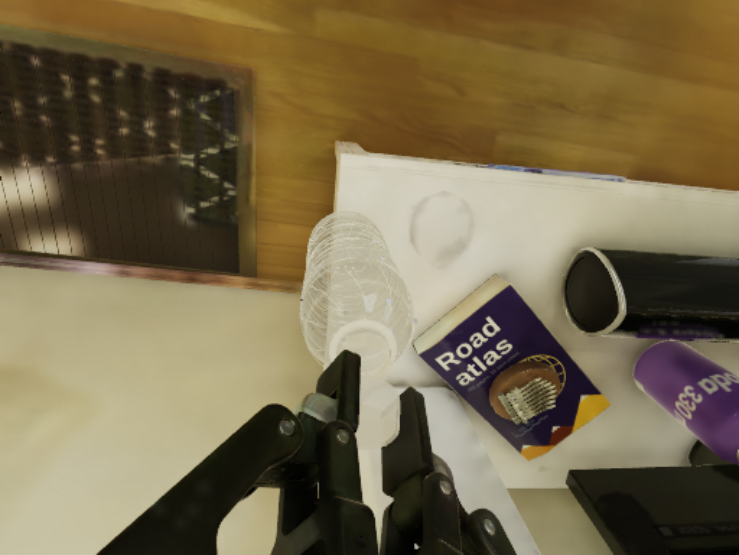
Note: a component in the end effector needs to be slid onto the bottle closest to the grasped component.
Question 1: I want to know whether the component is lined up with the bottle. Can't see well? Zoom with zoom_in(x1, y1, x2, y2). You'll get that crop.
zoom_in(270, 310, 440, 480)
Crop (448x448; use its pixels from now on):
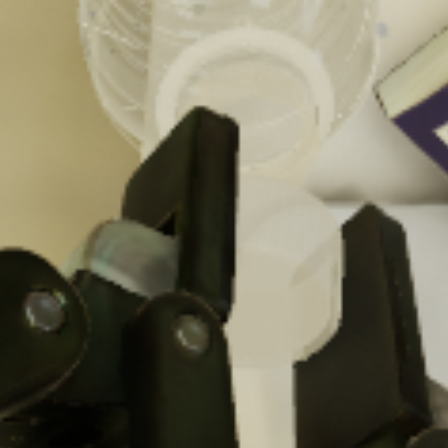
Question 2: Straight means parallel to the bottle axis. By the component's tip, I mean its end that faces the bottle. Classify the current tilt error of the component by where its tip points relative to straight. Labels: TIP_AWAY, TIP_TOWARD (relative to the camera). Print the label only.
TIP_TOWARD
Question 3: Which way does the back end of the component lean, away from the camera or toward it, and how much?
Away from the camera, 11 degrees.
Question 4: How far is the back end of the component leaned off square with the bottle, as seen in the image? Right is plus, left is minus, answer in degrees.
-10°
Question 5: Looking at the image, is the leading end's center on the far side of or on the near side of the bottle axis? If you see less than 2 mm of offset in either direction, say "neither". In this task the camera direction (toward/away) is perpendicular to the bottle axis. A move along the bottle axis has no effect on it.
far side
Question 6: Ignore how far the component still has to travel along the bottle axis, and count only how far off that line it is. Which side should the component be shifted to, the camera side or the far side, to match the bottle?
The camera side, 5.4 mm.
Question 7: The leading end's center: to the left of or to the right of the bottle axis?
left
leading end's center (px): (249, 239)
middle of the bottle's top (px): (252, 149)
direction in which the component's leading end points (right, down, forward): [0.06, -0.54, 0.84]
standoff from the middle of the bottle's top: 16.0 mm
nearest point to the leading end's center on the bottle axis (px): (261, 208)
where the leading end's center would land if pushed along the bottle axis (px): (240, 178)
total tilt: 15°
